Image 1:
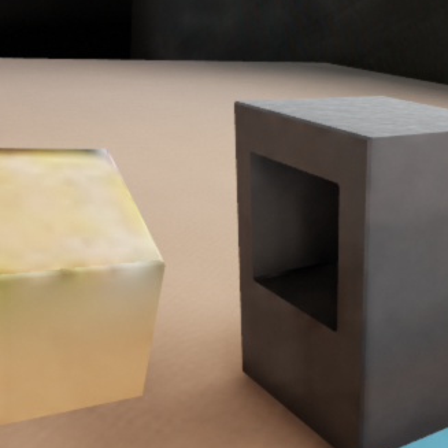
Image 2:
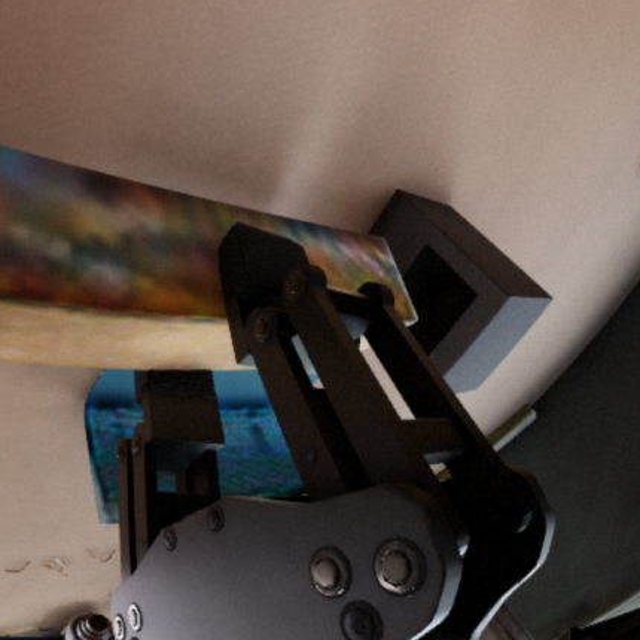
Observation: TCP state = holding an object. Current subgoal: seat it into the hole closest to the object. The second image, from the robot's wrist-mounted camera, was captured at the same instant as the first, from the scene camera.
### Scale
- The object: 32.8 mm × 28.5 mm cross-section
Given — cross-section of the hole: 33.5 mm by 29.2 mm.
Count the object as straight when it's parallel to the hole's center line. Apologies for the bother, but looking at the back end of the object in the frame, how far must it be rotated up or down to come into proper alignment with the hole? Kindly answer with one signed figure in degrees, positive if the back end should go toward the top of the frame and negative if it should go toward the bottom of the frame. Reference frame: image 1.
-5°
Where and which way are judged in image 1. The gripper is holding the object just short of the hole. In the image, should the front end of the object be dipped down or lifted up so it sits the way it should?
up
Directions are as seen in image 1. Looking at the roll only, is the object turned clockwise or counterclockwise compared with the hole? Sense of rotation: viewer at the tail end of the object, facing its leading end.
Clockwise
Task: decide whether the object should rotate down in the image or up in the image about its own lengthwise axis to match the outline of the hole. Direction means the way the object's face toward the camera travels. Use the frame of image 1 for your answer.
Up
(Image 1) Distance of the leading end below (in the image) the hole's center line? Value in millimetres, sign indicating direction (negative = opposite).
0.5
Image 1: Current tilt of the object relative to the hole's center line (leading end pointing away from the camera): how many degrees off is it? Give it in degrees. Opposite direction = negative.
0
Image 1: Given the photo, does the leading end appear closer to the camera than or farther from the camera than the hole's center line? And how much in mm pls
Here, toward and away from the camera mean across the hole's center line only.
1.1 mm closer
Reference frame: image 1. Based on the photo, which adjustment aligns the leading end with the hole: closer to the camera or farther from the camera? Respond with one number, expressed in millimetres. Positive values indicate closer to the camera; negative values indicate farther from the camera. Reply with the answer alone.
-1.1
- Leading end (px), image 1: (127, 269)
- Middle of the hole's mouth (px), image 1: (291, 237)
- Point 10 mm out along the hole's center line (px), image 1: (245, 245)
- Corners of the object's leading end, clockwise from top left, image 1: (108, 147), (171, 261), (146, 397), (93, 275)
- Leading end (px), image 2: (360, 302)
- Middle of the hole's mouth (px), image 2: (423, 304)
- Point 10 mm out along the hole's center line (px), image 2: (407, 303)
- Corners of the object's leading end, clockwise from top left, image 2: (312, 286), (383, 236), (419, 320), (337, 364)
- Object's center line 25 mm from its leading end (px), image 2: (304, 299)
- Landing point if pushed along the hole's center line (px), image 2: (422, 306)
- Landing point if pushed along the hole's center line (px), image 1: (294, 239)
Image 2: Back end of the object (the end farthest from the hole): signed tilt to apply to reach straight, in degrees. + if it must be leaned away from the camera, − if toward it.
5°
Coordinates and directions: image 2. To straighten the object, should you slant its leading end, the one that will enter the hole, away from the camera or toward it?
toward
